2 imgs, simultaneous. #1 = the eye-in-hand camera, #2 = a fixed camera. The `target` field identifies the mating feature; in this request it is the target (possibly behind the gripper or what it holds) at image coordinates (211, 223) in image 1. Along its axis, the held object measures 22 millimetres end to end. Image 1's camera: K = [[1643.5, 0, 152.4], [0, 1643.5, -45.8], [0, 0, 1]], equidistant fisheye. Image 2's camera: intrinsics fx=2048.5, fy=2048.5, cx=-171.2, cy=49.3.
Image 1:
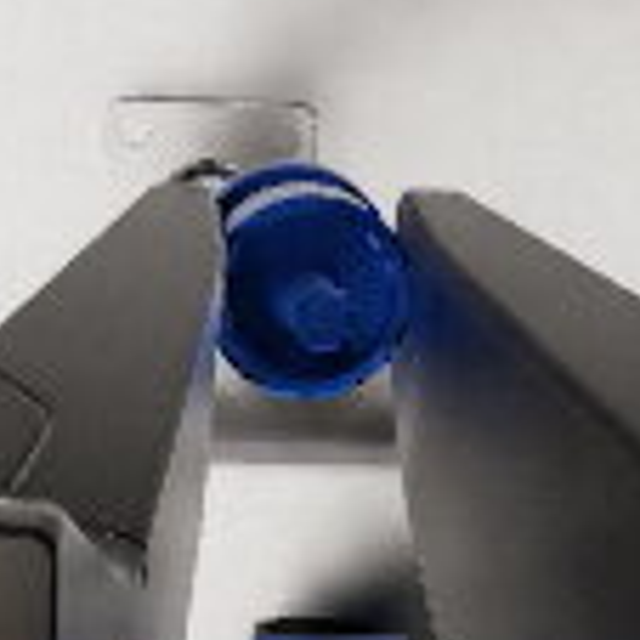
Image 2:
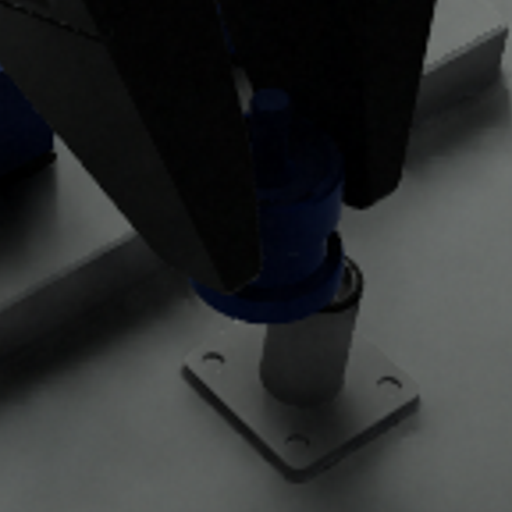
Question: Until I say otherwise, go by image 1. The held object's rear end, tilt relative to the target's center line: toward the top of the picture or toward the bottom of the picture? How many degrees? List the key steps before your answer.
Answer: Leading end at [287, 258]
20 mm back along its center line: [320, 315]
If it were straight, that would be at [309, 292]
The difference has a component of 23.9 px toward the bottom of the picture
At about 16.39 px/mm, that's 23.9 / 16.39 = 1.5 mm
Its rear end leans asin(1.5 / 20) = 4° that way, so its leading end points toward the top of the picture
Final answer: 4° down

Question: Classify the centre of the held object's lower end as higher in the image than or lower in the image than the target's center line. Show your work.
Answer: Leading end at [287, 258], target at [211, 223]
Gap along the axis ≈ 2.6 mm
Pushed straight on, it lands at [285, 254]
Its miss has a component of 31.6 px toward the bottom of the picture
Scale that way ≈ 13.47 px/mm
Offset = 31.6 / 13.47 = 2.3 mm
Final answer: lower
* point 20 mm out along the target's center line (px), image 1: [217, 249]
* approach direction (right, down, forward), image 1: [0.02, 0.08, 1.00]
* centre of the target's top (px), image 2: [319, 276]
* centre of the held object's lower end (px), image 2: [264, 270]
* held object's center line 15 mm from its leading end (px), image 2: [268, 156]
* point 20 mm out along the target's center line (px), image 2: [347, 130]
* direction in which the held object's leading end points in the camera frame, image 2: [0.11, 0.75, 0.65]
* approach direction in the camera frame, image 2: [0.04, 0.73, 0.68]
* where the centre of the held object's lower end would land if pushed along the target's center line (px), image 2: [261, 288]

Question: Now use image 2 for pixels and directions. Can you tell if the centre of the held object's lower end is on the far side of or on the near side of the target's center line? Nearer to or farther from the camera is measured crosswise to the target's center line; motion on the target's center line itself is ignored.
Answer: near side

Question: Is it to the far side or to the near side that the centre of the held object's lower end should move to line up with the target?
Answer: far side

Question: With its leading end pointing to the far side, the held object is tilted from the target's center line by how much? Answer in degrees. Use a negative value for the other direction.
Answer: -1
